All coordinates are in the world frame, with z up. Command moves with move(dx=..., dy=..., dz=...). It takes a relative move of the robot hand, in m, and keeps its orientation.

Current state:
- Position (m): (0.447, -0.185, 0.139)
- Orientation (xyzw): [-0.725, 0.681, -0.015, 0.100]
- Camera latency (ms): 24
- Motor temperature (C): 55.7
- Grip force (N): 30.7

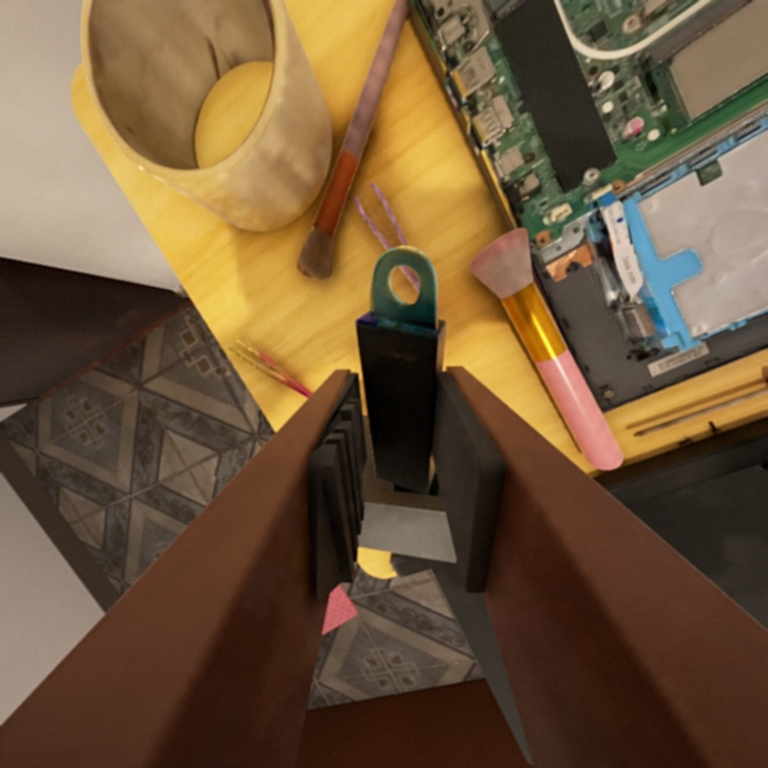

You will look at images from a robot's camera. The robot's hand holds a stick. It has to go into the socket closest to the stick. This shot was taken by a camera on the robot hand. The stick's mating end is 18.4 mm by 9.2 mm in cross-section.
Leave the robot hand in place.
move(dx=0.000, dy=0.000, dz=0.000)

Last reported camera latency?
24 ms
